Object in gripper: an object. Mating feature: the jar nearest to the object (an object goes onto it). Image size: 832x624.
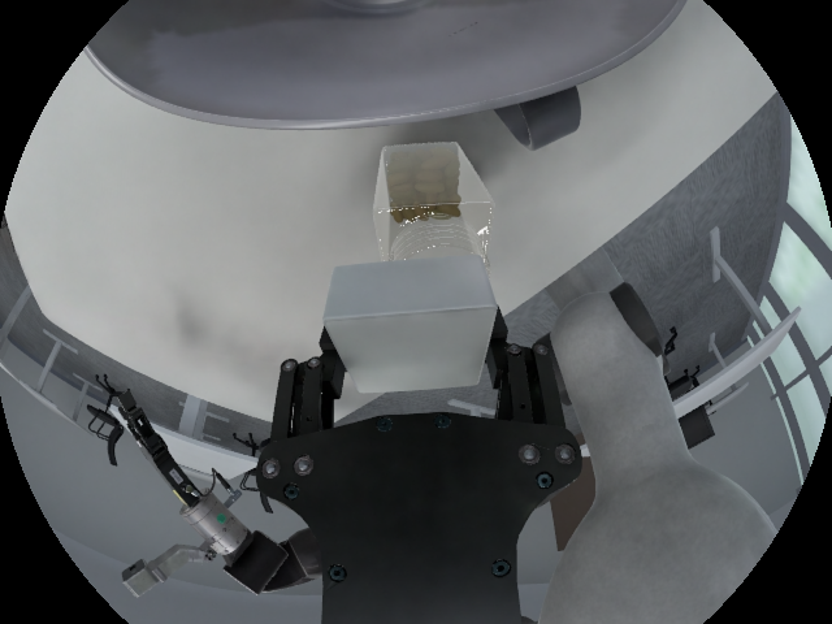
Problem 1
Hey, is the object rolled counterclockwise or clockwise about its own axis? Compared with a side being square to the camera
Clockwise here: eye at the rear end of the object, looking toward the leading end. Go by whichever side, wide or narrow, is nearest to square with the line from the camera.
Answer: Counterclockwise

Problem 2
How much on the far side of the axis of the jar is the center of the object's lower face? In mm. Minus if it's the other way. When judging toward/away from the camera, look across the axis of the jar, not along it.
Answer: 3.9

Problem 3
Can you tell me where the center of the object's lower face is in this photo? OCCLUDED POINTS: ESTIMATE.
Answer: [411, 309]

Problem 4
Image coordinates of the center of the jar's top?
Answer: [441, 284]

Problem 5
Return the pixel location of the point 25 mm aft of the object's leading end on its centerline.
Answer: [414, 358]

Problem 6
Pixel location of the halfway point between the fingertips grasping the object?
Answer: [413, 330]

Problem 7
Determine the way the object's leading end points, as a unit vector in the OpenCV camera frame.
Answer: [-0.05, -0.76, 0.65]

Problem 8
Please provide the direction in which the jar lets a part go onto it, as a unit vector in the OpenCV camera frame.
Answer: [-0.06, -0.76, 0.65]

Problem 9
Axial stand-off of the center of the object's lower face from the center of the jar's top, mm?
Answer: 9.1 mm

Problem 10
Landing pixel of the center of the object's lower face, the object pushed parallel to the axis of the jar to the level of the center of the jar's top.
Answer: [411, 294]

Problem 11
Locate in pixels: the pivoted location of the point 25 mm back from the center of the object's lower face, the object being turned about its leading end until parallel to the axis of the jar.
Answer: [415, 358]

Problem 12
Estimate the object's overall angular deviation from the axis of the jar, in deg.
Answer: 0°
